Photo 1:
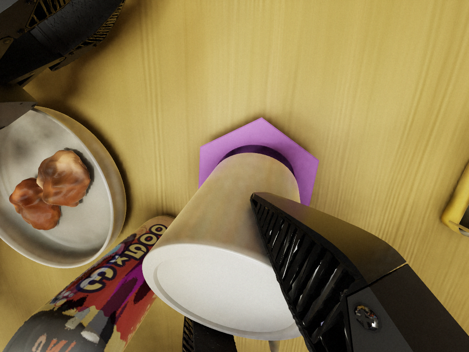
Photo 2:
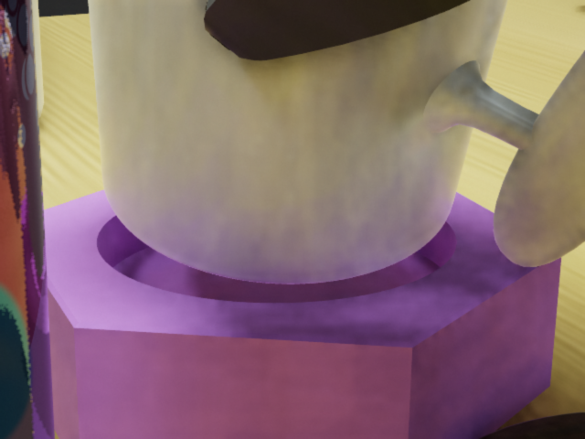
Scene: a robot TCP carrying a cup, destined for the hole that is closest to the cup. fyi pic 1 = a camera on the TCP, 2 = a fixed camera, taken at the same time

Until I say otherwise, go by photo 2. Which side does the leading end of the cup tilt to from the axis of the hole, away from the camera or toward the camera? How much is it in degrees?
away, 18 deg

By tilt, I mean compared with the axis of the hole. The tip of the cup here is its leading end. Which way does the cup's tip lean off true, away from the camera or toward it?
Away

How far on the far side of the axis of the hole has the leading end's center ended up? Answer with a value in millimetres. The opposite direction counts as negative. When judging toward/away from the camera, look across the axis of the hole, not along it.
0.1
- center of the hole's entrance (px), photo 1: [253, 185]
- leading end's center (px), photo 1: [252, 190]
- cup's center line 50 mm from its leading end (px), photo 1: [241, 235]
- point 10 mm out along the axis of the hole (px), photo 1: [252, 189]
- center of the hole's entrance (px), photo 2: [277, 234]
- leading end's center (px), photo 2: [278, 178]
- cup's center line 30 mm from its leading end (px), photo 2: [291, 61]
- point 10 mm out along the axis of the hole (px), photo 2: [277, 192]
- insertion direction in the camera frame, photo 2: [-0.01, 0.94, 0.33]
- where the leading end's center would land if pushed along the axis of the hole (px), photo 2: [278, 234]
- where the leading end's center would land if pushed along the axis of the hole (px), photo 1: [253, 185]
